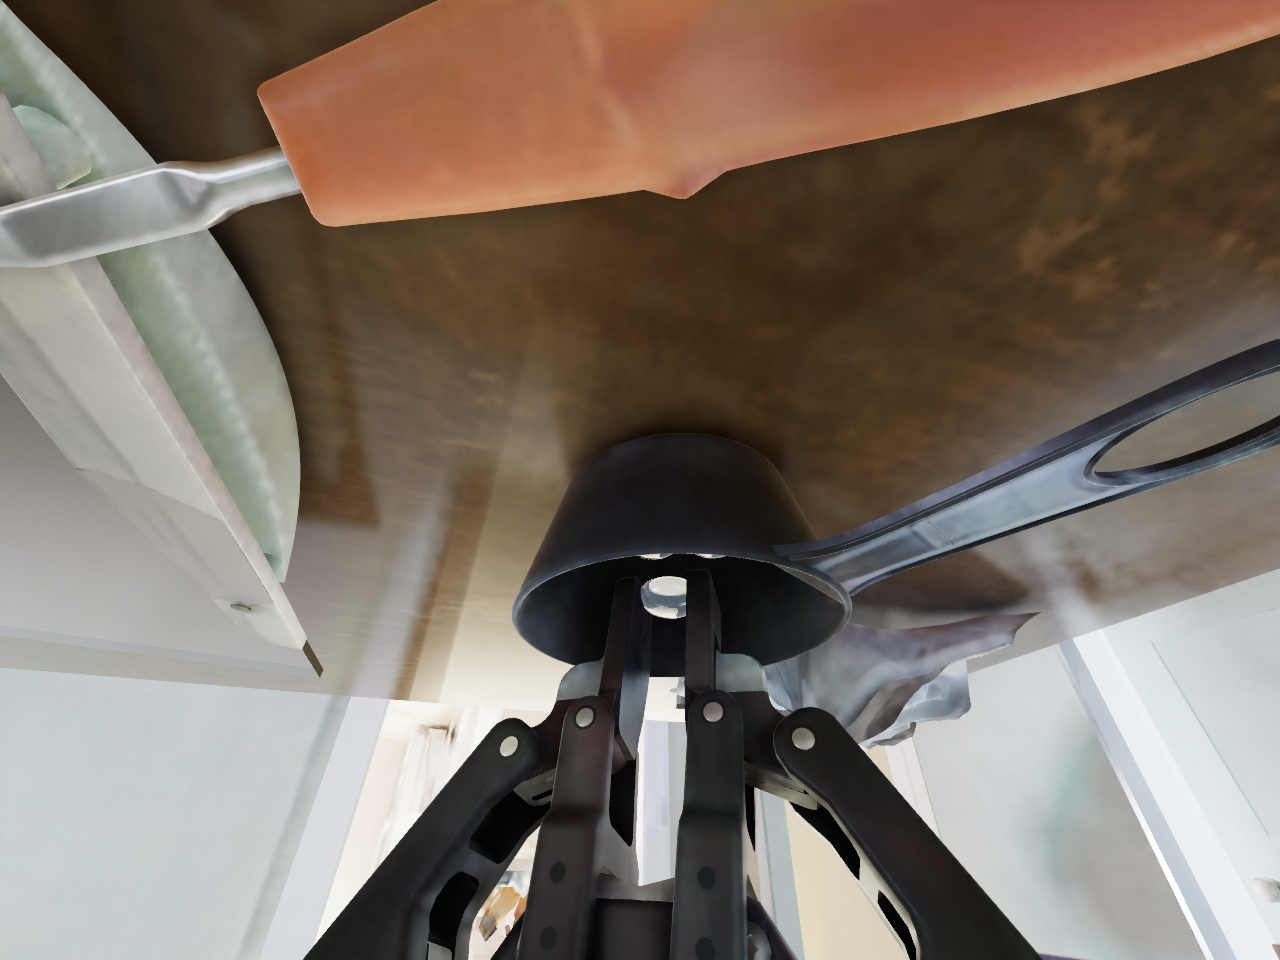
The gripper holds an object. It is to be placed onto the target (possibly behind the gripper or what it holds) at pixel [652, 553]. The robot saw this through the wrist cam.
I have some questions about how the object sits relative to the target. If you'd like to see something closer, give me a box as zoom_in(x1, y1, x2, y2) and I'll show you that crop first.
zoom_in(590, 520, 710, 640)
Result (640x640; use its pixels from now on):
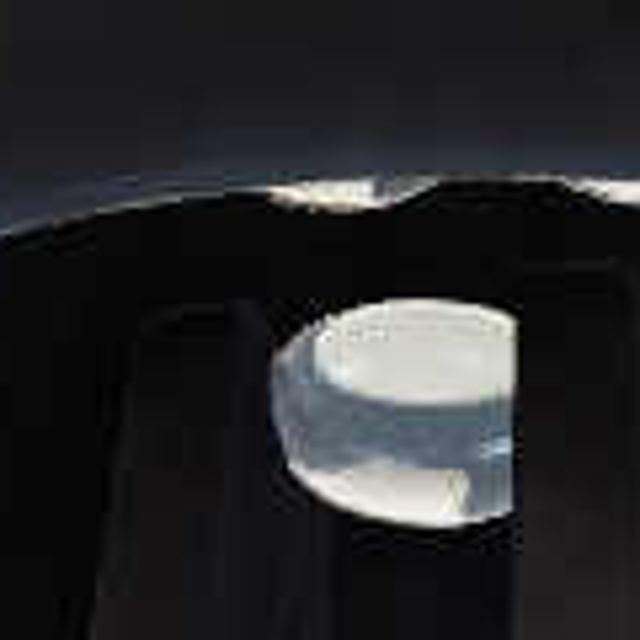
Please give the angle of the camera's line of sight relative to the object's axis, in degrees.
64°
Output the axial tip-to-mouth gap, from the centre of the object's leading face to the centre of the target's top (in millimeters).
12.8 mm
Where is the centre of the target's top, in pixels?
(335, 181)
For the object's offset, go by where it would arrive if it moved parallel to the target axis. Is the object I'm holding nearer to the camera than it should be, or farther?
It's nearer than it should be.
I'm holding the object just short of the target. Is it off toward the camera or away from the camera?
It's off toward the camera.
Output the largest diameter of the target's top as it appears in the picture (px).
182 px
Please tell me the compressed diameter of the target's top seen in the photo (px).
87 px
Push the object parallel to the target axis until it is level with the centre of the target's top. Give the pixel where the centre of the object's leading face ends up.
(421, 163)
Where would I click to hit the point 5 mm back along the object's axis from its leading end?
(425, 435)
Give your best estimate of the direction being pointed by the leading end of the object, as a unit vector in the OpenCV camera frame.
[0.04, -0.79, 0.62]
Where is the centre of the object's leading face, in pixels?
(424, 355)
